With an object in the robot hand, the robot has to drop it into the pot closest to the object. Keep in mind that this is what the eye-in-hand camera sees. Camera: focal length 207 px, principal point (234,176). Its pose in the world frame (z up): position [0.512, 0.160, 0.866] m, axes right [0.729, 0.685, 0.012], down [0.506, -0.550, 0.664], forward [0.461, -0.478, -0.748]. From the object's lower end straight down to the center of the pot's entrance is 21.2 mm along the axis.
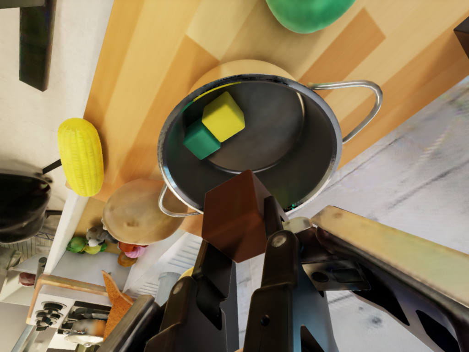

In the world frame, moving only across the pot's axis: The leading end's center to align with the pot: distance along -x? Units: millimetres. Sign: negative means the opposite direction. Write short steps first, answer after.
Move right ≈ 6.7 mm, along [0.67, 0.75, 0.00]
Move farther from the camera ≈ -4.9 mm, along [0.75, -0.67, 0.00]
x: 6.7 × 0.67 + -4.9 × 0.75 = 0.8 mm
Final answer: -0.8
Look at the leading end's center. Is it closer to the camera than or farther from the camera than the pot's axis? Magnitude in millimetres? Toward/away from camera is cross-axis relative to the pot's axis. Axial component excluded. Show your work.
Leading end at (241,196), pot at (248,169)
Gap along the axis ≈ 21.2 mm
Pushed straight in, it lands at (240,175)
Its miss has a component of 5.1 px farther from the camera
Scale that way ≈ 1.03 px/mm
Offset = 5.1 / 1.03 = 5.0 mm
Final answer: Farther, 5.0 mm
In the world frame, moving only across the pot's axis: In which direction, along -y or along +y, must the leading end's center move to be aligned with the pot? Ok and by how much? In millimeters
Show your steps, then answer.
Move right ≈ 6.7 mm, along [0.67, 0.75, 0.00]
Move farther from the camera ≈ -4.9 mm, along [0.75, -0.67, 0.00]
y: 6.7 × 0.75 + -4.9 × -0.67 = 8.3 mm
Final answer: +y, 8.3 mm
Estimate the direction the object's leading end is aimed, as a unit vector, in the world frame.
[0.02, -0.06, -1.00]
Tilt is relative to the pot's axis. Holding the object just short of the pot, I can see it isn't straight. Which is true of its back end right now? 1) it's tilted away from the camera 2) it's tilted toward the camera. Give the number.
2
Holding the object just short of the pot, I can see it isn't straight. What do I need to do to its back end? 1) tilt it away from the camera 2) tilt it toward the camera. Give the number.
1
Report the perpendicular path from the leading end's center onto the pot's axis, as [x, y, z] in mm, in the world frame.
[0.8, 8.2, 0.0]
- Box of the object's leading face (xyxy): [204, 166, 276, 220]
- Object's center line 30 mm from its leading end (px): (244,233)
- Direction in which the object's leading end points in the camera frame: [-0.04, -0.62, 0.78]
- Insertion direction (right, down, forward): [-0.01, -0.66, 0.75]
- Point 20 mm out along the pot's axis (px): (250,189)
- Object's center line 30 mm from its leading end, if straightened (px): (243,235)
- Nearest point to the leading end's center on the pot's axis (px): (250,190)
